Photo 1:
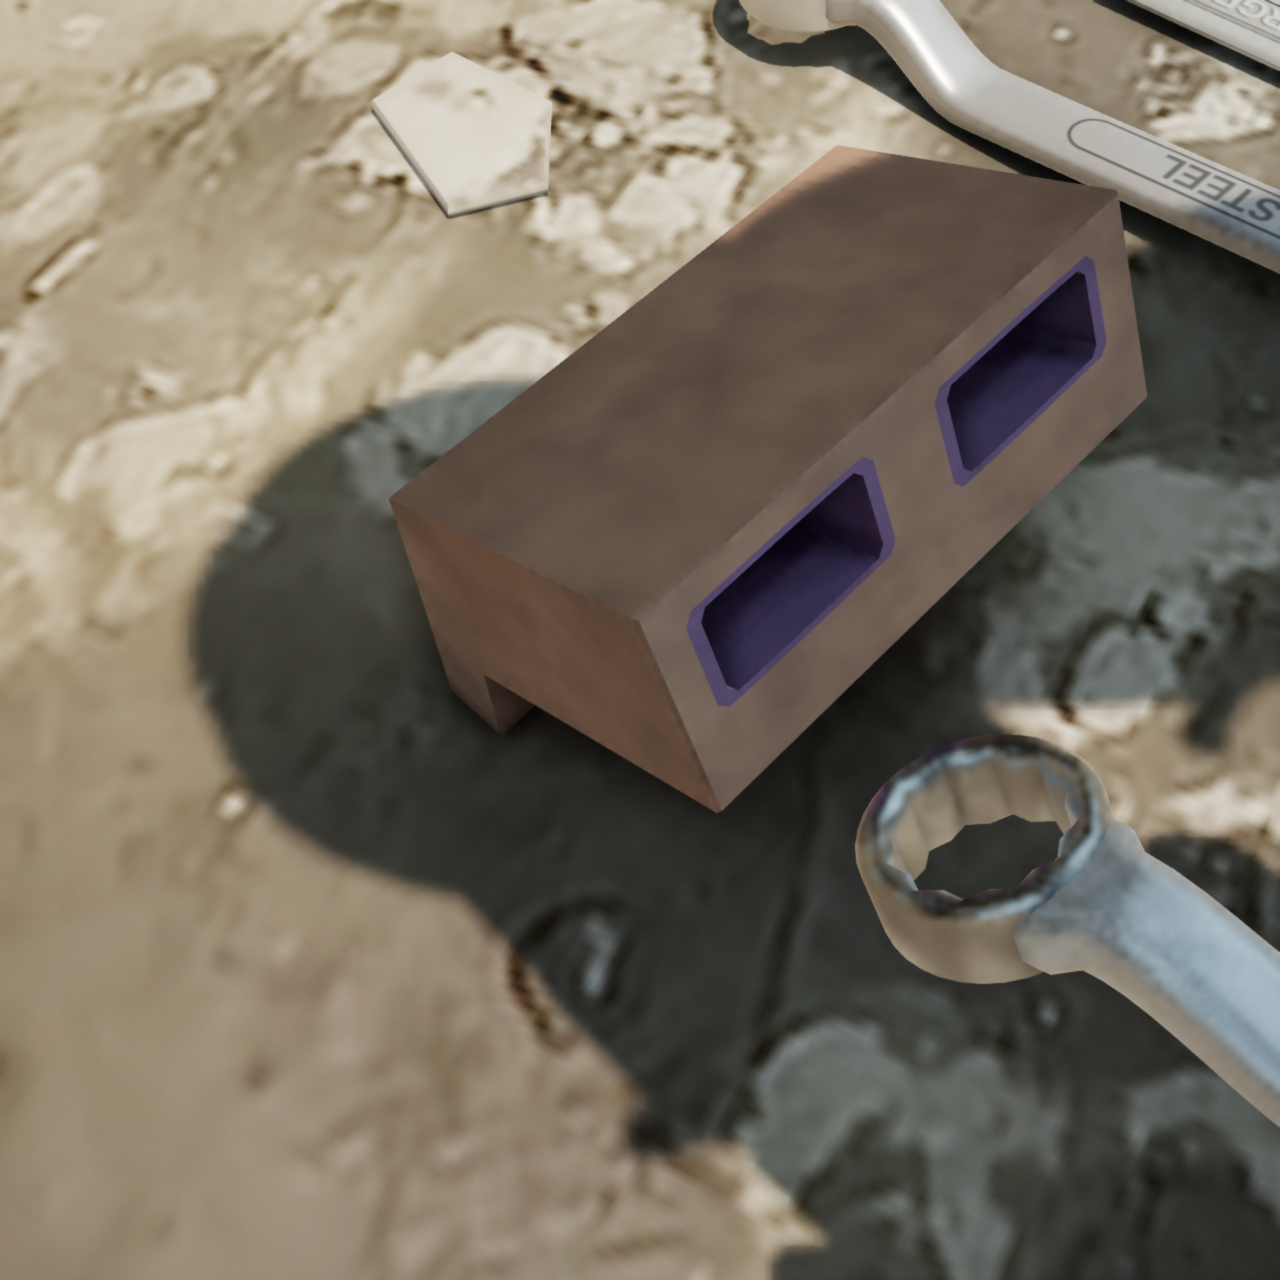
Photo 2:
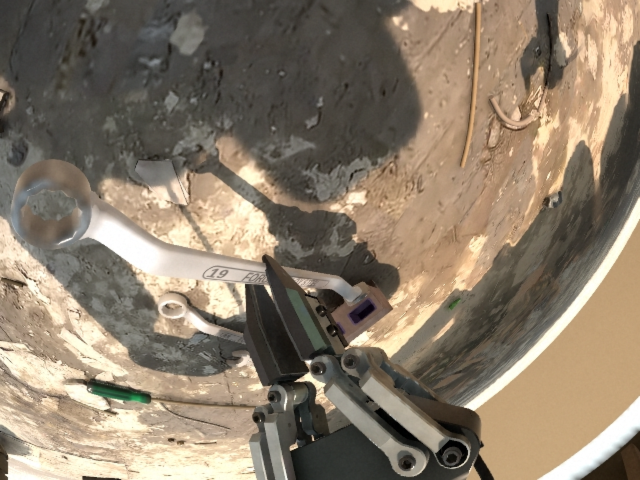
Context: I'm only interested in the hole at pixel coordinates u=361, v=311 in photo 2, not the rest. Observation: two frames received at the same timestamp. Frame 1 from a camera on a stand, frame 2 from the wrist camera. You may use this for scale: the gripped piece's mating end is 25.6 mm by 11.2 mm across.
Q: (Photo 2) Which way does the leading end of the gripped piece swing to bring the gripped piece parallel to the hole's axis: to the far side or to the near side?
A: Near side
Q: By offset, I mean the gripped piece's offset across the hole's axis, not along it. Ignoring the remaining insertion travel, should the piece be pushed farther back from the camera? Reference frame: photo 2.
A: Yes.
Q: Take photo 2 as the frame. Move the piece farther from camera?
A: Yes
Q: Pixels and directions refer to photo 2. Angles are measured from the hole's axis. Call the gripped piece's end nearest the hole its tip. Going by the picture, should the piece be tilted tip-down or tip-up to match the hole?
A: tip-down
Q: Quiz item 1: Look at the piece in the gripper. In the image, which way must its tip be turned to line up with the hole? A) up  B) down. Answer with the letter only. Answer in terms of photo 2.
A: B
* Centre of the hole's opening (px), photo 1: (796, 581)
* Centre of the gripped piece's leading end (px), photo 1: (895, 811)
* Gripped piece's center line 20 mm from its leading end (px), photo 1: (1046, 881)
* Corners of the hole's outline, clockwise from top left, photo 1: (697, 613), (860, 466), (885, 552), (731, 697)
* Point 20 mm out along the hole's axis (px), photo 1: (925, 636)
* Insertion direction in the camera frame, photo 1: [-0.64, -0.33, 0.69]
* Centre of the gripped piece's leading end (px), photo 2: (360, 294)
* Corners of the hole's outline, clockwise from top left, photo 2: (348, 314), (368, 298), (375, 308), (355, 324)
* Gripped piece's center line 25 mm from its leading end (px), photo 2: (352, 293)
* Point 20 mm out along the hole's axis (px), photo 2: (355, 311)
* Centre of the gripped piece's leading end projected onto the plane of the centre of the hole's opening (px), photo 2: (368, 295)
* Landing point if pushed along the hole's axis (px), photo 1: (726, 721)
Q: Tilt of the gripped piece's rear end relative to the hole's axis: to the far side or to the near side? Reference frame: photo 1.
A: Near side
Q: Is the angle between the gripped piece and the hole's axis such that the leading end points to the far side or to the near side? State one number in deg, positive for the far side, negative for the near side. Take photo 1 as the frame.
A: 4
